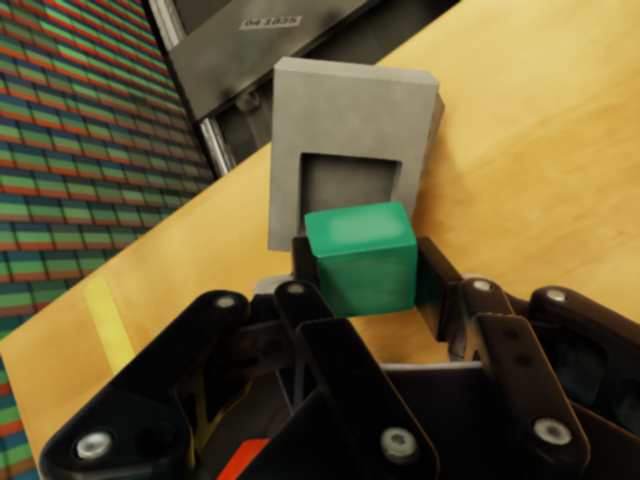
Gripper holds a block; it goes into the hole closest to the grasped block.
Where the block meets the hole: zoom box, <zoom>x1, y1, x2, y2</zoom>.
<zoom>220, 160, 470, 410</zoom>
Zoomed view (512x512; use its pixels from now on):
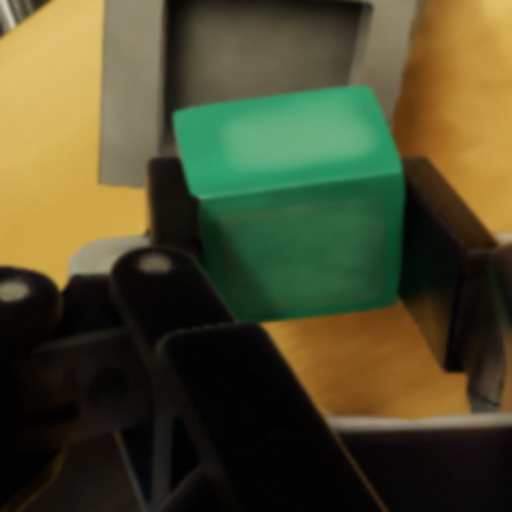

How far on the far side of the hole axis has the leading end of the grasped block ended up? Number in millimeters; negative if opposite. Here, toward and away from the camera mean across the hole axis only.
10.7

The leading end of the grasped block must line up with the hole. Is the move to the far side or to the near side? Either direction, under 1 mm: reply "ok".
near side

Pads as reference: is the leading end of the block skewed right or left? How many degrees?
right, 0.4°

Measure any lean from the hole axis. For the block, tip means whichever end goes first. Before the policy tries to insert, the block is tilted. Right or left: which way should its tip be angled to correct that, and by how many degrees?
Right, 6.7 degrees

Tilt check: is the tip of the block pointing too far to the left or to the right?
left

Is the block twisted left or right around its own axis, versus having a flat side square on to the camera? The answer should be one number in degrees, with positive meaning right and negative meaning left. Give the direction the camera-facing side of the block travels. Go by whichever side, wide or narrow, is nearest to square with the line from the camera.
5.5

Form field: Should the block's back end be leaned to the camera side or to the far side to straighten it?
The back end should be leaned 13.1° to the camera side.

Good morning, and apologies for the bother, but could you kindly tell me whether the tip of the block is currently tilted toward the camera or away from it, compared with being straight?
Toward

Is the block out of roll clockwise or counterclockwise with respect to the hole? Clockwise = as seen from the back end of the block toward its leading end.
counterclockwise

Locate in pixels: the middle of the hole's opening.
(258, 82)

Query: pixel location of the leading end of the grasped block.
(275, 165)

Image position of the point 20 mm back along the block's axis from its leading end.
(290, 242)

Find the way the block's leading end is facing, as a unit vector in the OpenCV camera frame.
[-0.07, -0.66, 0.75]

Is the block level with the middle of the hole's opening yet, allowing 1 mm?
no

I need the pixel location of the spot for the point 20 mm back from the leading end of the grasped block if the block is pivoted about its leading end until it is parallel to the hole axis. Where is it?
(276, 221)

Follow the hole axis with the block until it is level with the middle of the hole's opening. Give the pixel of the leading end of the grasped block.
(274, 131)

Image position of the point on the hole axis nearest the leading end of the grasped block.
(258, 113)
